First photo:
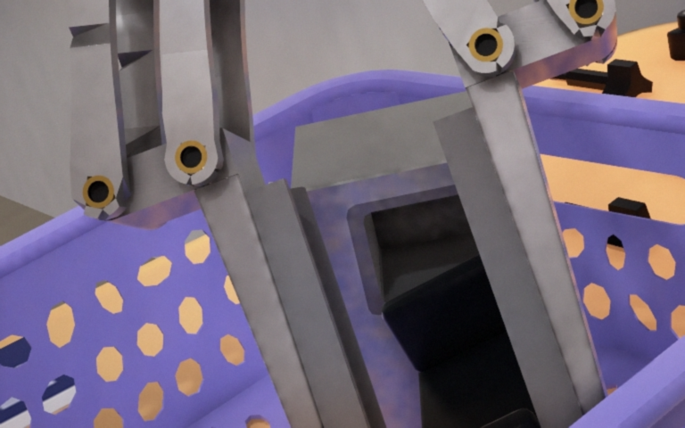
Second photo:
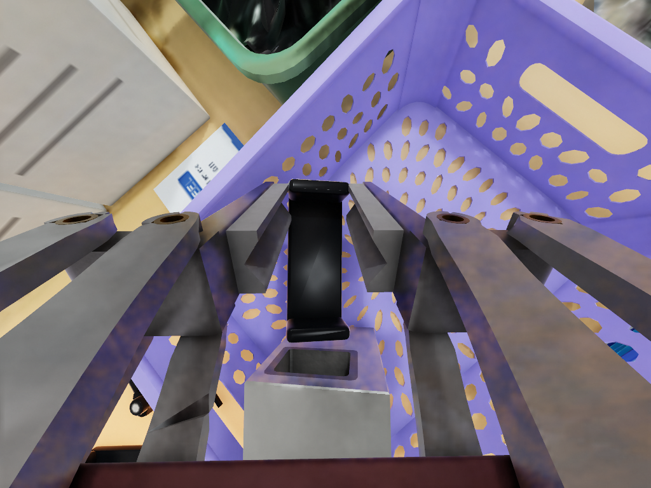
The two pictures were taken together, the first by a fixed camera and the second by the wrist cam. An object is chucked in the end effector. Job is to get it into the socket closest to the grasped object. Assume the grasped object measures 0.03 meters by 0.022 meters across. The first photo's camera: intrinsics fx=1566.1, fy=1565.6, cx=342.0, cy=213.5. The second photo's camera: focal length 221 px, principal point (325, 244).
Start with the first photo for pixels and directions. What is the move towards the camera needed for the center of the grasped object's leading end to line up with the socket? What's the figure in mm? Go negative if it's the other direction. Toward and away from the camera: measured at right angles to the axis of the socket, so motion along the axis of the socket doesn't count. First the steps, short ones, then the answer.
The first photo: leading end at (461, 311), socket at (439, 246)
The second photo: leading end at (316, 334), socket at (315, 360)
Let g be the gap along the axis, d the offset away from the first photo's camera, and s the offset to the right in the first photo
s ≈ 2.7 mm
In the first photo it looks 14.8 mm out along the axis: 0.42 g + 0.91 d - 0.01 s = 14.8
In the second photo it looks 11.8 mm out along the axis: 0.91 g + 0.39 d + 0.1 s = 11.8
Solving: g = 7.1 mm, d = 13.0 mm
Answer: 13.0

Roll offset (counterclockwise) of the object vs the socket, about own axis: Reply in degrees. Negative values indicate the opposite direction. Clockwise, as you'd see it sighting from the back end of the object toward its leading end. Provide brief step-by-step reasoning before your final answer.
Across its leading end, its midline runs from (402, 340) to (521, 281)
Matched to the socket, that would run from (395, 323) to (528, 298)
So it's rolled about 17° counterclockwise
Answer: 17

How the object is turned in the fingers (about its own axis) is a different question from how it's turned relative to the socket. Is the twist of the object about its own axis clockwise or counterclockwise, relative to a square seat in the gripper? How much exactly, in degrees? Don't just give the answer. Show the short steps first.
Across its leading end, its midline runs from (402, 340) to (521, 281)
Square in the fingers, that would run from (398, 332) to (525, 289)
So it's rolled about 8° counterclockwise
Answer: 8° counterclockwise

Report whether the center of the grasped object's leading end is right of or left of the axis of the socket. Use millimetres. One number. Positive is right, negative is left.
2.7

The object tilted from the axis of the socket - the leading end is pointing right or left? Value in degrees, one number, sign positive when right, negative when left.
1

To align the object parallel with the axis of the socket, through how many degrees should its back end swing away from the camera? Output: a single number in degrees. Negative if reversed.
1
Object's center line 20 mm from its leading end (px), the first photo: (466, 353)
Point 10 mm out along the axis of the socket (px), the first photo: (442, 265)
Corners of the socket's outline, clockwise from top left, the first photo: (361, 214), (498, 186), (516, 277), (382, 304)
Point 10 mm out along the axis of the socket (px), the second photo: (314, 337)
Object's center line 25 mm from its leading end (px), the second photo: (316, 284)
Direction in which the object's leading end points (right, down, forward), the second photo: [-0.01, 1.00, -0.05]
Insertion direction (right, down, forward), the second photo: [0.01, 1.00, -0.07]
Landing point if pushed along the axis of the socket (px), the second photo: (316, 348)
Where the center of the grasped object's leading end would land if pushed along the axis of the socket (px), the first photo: (459, 297)

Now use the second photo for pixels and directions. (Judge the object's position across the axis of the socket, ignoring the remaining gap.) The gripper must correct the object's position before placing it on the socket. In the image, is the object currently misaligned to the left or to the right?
To the right

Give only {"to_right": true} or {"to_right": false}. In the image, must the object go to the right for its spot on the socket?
{"to_right": false}
